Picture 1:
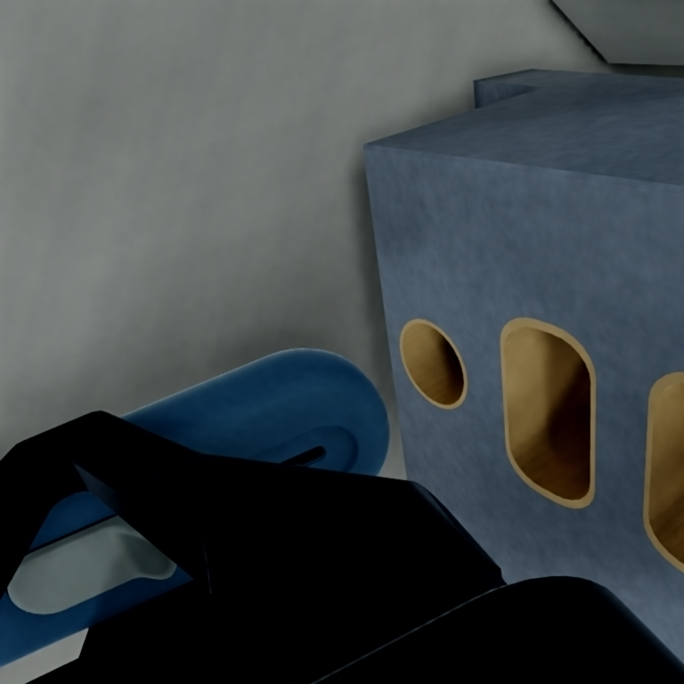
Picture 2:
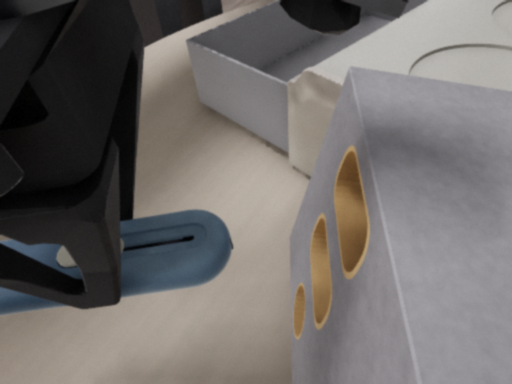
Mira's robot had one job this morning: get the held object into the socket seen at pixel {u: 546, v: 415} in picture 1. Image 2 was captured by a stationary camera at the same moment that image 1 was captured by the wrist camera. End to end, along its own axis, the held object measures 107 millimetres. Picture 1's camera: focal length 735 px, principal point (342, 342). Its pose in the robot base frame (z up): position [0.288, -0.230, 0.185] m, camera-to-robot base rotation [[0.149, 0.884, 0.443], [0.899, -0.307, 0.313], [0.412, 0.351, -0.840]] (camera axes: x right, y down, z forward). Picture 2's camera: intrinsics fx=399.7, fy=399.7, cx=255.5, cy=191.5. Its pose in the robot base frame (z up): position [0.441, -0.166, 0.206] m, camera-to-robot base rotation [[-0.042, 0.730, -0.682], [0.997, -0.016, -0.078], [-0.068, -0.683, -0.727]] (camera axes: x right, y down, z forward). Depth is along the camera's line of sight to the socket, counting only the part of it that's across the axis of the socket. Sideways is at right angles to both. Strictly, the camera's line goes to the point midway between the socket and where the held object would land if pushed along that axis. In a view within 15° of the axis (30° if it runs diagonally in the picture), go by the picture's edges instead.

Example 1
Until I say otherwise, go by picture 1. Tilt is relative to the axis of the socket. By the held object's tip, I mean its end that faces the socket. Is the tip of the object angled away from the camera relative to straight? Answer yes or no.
no

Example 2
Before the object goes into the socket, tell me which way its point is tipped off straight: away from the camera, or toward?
Toward

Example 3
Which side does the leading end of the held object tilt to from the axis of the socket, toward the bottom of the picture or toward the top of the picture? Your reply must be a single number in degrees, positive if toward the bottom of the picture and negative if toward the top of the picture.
6
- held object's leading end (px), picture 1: (382, 403)
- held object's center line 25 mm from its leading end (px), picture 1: (245, 462)
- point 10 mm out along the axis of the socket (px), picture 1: (510, 439)
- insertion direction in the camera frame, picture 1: [0.79, -0.37, 0.48]
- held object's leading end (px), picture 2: (231, 240)
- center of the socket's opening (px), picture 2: (319, 268)
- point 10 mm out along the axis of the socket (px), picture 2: (290, 264)
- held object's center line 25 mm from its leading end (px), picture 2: (165, 251)
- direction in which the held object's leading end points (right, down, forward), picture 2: [0.98, -0.16, -0.07]
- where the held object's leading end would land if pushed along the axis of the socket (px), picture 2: (310, 250)
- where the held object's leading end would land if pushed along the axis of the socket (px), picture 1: (504, 337)

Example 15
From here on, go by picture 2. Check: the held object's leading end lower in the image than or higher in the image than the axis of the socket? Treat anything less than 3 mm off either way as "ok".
higher

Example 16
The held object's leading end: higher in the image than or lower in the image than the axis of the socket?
higher

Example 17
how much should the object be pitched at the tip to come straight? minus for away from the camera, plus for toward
-11°

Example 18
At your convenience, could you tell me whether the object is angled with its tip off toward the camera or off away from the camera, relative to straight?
Toward
